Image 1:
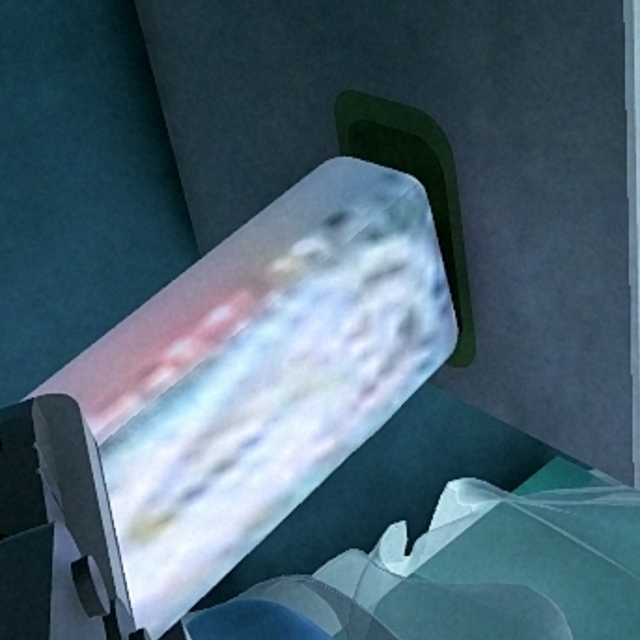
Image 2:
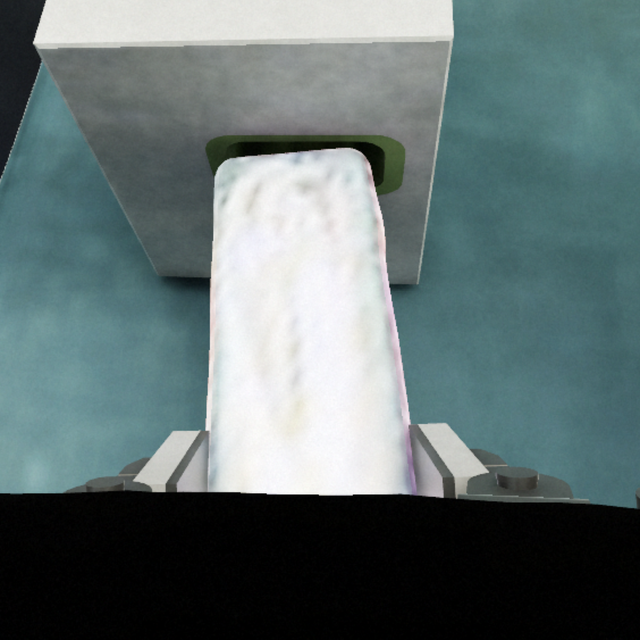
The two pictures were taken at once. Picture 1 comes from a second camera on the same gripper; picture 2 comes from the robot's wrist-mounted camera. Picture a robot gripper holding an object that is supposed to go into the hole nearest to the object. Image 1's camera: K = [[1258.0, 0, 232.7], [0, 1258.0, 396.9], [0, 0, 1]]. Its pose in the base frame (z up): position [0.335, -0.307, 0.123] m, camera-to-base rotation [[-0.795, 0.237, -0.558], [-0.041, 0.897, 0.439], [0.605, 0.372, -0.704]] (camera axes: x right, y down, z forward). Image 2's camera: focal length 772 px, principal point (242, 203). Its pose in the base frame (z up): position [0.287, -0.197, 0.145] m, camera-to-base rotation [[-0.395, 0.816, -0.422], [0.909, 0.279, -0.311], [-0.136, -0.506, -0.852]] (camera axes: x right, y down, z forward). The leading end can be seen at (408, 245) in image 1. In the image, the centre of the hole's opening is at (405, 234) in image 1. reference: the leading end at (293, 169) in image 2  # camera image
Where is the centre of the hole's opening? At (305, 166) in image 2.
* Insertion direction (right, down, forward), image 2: [0.10, -0.86, 0.50]
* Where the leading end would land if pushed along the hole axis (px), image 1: (429, 232)
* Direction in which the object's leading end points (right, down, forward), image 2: [-0.01, -0.82, 0.57]
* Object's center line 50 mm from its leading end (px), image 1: (176, 450)
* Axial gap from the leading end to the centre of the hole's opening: 5 mm
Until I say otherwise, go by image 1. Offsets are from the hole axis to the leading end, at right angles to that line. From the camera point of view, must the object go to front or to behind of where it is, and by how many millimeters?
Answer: To behind, 6 mm
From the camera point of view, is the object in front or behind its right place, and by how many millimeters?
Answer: In front, 6 mm
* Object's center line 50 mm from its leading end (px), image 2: (305, 373)
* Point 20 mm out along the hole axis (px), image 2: (300, 240)
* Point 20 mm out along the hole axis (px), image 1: (312, 293)
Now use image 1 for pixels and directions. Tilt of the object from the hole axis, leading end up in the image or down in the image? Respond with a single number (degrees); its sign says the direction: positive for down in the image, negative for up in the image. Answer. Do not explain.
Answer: -8
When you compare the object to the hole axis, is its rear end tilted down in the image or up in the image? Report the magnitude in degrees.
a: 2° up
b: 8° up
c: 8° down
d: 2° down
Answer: c
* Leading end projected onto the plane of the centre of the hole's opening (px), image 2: (294, 153)
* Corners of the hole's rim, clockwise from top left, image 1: (343, 111), (441, 143), (465, 352), (376, 310)
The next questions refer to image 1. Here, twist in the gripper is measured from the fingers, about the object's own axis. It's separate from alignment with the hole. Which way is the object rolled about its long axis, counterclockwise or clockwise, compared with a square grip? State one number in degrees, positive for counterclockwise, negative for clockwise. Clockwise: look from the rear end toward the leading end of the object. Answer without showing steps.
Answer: 1
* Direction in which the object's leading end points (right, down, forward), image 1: [0.70, -0.61, 0.37]
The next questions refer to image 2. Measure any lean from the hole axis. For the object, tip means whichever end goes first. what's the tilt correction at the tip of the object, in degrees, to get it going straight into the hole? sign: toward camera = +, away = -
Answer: +5°
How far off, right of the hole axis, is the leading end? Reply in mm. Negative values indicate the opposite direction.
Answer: -3
